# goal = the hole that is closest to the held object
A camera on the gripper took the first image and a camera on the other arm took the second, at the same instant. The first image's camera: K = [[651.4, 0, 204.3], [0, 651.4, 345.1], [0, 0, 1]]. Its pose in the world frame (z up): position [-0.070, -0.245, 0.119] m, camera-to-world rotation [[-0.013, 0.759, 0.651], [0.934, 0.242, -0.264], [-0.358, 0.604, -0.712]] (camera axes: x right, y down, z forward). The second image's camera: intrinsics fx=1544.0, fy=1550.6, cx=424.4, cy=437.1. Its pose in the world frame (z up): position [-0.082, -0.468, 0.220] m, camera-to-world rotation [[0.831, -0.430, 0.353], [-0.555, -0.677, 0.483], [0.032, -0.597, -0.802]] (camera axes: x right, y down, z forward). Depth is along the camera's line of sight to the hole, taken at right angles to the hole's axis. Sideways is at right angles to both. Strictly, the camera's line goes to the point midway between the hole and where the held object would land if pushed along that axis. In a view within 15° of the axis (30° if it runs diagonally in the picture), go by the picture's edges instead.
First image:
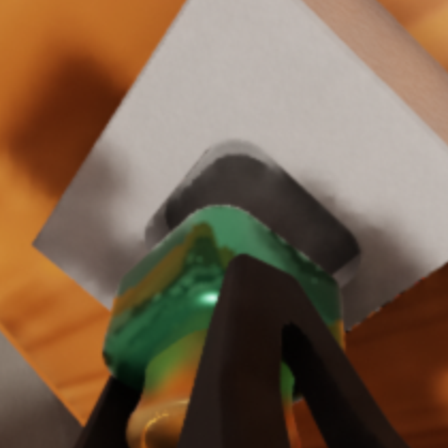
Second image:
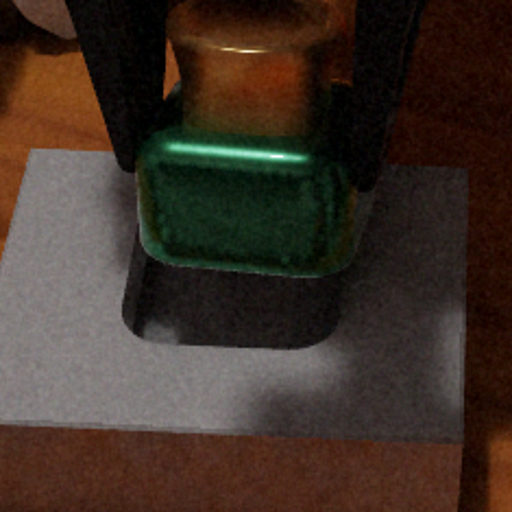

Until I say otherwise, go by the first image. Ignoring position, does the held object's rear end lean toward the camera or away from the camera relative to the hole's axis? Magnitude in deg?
away, 4°
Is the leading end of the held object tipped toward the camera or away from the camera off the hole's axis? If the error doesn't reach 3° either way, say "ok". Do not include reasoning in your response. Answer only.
toward
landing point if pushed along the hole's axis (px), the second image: x=263, y=258
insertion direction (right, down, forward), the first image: [0.36, -0.60, 0.71]
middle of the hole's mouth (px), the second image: x=237, y=265
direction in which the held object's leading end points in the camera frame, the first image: [0.10, -0.78, 0.62]
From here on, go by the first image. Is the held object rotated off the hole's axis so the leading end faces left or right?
left
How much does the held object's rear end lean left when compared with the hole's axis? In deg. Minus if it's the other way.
-18
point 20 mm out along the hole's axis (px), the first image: x=215, y=299
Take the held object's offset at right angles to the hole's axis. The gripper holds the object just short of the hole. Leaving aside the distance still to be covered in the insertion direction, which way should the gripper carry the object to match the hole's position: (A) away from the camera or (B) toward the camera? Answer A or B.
B
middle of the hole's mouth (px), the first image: x=246, y=249
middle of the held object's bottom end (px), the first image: x=228, y=287
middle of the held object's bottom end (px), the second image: x=261, y=227
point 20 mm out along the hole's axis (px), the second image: x=230, y=190
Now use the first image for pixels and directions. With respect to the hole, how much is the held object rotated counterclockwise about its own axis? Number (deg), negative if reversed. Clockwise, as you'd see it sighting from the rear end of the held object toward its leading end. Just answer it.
-6
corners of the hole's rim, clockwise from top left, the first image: x=230, y=120, x=379, y=258, x=258, y=351, x=131, y=242
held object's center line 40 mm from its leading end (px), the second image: x=256, y=22
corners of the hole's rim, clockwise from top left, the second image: x=145, y=184, x=350, y=194, x=337, y=352, x=114, y=342
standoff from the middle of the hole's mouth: 8.4 mm
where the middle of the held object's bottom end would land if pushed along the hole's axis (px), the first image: x=240, y=268
